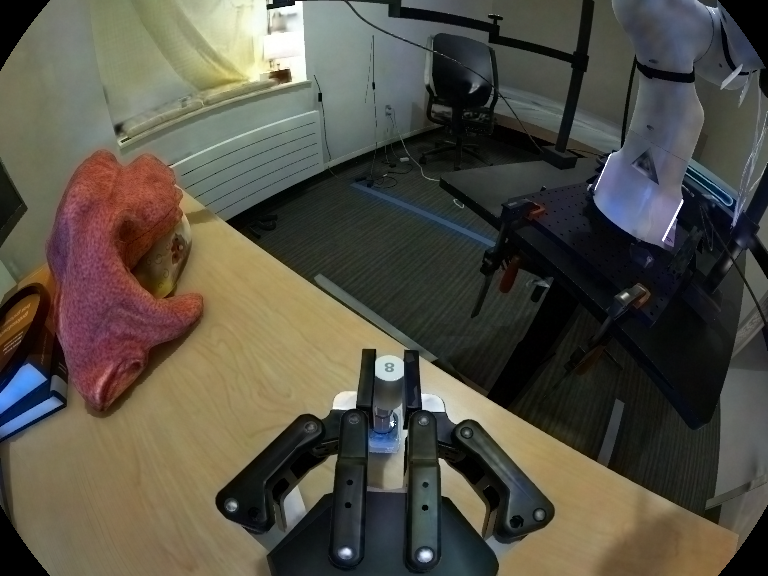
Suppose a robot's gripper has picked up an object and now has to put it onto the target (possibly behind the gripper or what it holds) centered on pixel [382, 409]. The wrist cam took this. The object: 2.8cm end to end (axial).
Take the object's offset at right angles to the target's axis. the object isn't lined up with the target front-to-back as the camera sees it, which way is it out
forward, toward the camera
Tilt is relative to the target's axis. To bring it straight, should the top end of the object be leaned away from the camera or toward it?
Lean it 9.6 degrees toward the camera.
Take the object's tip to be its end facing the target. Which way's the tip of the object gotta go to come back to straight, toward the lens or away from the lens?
Away
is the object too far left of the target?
no
